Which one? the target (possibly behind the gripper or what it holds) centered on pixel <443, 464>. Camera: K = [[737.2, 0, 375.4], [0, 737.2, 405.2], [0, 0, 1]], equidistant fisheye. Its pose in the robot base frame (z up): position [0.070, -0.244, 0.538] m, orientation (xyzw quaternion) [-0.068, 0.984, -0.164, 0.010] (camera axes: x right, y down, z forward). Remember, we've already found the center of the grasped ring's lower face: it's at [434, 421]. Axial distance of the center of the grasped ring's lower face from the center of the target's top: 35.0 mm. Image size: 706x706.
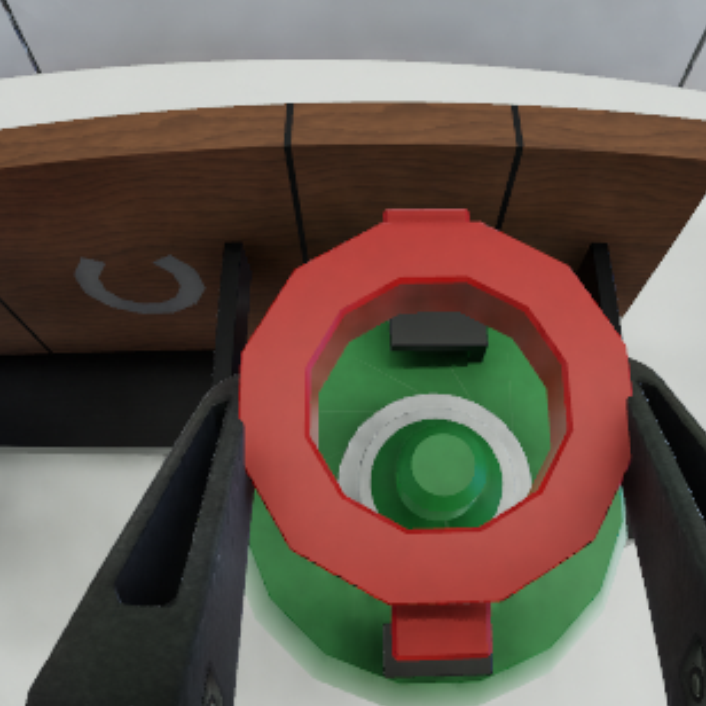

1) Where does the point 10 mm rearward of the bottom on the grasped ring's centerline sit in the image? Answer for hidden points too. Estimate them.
[437, 405]
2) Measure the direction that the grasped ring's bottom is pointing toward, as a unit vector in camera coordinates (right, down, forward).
[0.02, 0.27, 0.96]
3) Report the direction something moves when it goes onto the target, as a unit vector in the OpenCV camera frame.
[0.00, 0.32, 0.95]
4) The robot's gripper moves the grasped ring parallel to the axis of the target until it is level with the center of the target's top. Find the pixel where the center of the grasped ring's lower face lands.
[421, 470]
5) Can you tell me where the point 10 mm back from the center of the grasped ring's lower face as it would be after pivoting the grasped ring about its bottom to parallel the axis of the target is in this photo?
[439, 402]
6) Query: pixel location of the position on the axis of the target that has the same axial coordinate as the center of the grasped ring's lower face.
[462, 413]
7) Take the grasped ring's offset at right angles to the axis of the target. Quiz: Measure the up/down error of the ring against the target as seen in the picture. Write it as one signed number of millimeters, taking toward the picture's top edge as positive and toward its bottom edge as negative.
-1.4 mm
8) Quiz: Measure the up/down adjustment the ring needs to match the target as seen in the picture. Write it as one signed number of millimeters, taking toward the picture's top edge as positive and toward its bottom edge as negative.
+1.4 mm
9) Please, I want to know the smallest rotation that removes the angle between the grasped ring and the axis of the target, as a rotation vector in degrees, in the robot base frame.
[3, -1, 0]
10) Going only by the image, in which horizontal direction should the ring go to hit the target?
Rightward
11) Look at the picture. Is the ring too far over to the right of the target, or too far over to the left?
left
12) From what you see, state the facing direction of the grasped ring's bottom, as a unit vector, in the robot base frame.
[-0.02, -0.06, -1.00]
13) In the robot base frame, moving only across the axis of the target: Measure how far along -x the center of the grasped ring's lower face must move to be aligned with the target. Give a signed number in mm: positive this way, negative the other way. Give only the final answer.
4.6
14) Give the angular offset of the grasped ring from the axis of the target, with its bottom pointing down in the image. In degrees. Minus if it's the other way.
-3
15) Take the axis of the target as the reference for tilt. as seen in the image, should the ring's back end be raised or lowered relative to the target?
it should be raised.
